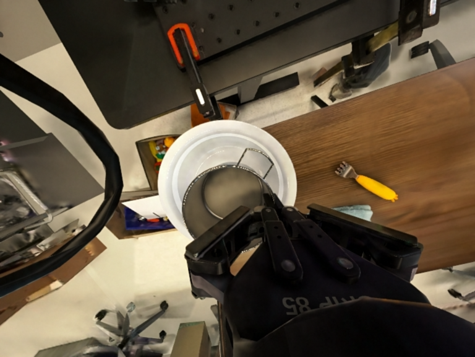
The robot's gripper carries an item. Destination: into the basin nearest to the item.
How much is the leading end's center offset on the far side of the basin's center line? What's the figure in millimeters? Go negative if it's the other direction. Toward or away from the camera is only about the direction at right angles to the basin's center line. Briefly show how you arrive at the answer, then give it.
Leading end at [232, 193], basin at [227, 192]
Gap along the axis ≈ 10.8 mm
Pushed straight in, it lands at [232, 190]
Its miss has a component of 2.8 px nearer to the camera
Scale that way ≈ 0.61 px/mm
Offset = 2.8 / 0.61 = 4.6 mm
Final answer: -4.6

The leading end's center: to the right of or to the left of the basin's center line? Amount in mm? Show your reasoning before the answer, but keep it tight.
Leading end at [232, 193], basin at [227, 192]
Gap along the axis ≈ 10.8 mm
Pushed straight in, it lands at [232, 190]
Its miss has a component of 5.4 px to the right
Scale that way ≈ 0.66 px/mm
Offset = 5.4 / 0.66 = 8.2 mm
Final answer: right, 8.2 mm

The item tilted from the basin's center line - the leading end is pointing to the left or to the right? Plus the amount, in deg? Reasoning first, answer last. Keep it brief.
Leading end at [232, 193]
50 mm back along its center line: [230, 206]
If it were straight, that would be at [230, 210]
The difference has a component of 1.5 px to the left
At about 0.9 px/mm, that's 1.5 / 0.9 = 1.7 mm
Its tail end leans asin(1.7 / 50) = 2° that way, so its leading end points to the right
Final answer: right, 2°

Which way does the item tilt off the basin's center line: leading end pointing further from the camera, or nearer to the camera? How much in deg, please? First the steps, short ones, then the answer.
If it were straight, the item would be seen about 23° from end-on
It's seen about 17° from end-on
Its tail end leans 23 - 17 = 6° nearer to the camera, so its leading end points further from the camera
Final answer: further, 6°
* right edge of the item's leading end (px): [263, 197]
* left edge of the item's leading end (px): [201, 188]
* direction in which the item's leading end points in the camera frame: [0.02, -0.20, 0.98]
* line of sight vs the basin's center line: 23°
